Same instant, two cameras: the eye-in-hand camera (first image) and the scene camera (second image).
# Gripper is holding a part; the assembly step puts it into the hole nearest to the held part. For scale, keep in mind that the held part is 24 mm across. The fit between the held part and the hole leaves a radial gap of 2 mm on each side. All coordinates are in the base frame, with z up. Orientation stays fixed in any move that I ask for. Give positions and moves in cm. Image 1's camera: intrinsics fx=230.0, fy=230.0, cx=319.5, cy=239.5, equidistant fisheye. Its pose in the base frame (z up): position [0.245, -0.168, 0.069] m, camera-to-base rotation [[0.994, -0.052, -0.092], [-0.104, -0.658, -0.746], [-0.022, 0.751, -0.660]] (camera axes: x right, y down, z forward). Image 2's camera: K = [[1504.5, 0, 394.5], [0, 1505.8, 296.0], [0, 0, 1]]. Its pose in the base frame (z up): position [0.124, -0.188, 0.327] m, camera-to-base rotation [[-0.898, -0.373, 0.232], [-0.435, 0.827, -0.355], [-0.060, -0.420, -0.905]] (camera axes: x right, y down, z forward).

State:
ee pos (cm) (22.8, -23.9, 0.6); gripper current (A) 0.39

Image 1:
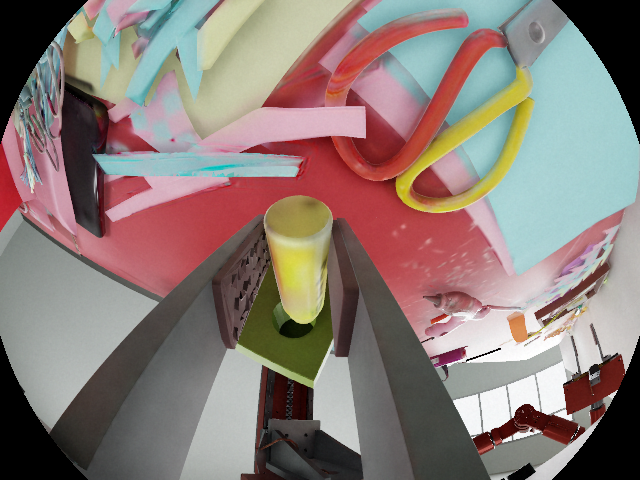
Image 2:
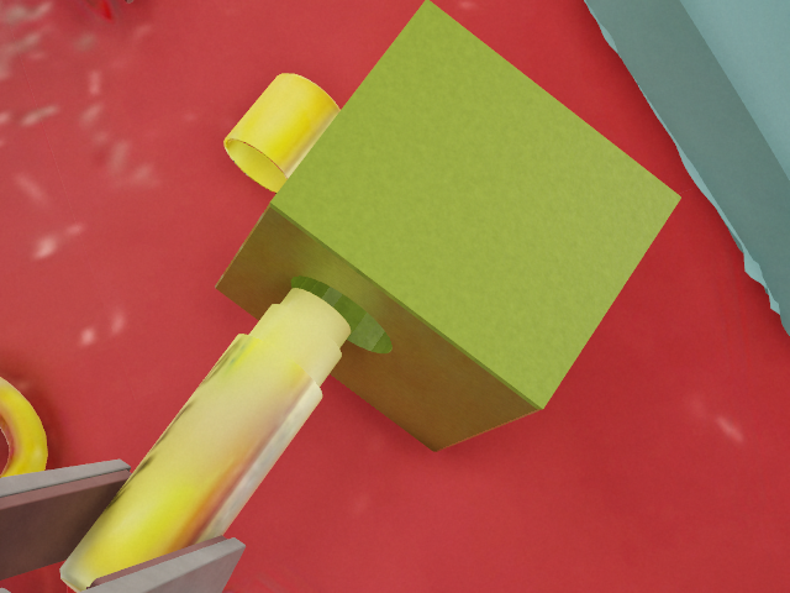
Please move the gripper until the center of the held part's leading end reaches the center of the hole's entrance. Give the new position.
(22.2, -23.9, 1.0)
